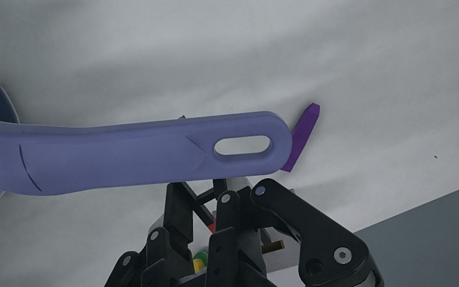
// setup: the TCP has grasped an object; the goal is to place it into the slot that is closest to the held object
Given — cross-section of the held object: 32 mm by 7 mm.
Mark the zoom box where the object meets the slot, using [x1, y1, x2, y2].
[170, 117, 340, 287]
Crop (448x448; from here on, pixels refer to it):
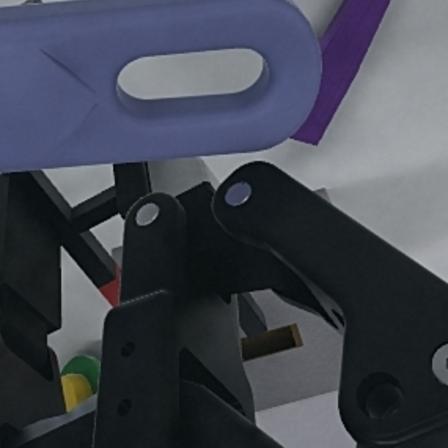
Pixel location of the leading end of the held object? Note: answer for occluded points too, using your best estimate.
[217, 345]
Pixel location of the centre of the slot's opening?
[240, 350]
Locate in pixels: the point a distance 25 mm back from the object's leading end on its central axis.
[173, 288]
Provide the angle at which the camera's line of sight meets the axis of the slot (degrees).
41
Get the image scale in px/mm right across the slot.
3.3
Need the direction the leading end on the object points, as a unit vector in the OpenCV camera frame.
[0.51, 0.77, 0.38]
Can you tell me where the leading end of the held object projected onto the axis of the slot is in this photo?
[233, 329]
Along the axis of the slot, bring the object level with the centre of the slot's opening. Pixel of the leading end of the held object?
[225, 366]
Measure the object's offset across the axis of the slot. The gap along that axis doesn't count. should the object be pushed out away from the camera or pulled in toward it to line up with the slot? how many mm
pushed out away from the camera, 3 mm
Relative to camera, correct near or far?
Far
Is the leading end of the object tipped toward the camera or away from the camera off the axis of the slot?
toward
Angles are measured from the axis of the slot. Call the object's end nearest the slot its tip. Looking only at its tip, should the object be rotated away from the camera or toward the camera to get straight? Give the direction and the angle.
Away from the camera, 4°
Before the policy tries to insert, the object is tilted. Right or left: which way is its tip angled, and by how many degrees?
Right, 14 degrees
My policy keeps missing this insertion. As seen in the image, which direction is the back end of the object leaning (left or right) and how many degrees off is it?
Left, 14 degrees
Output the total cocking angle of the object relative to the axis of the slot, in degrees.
14
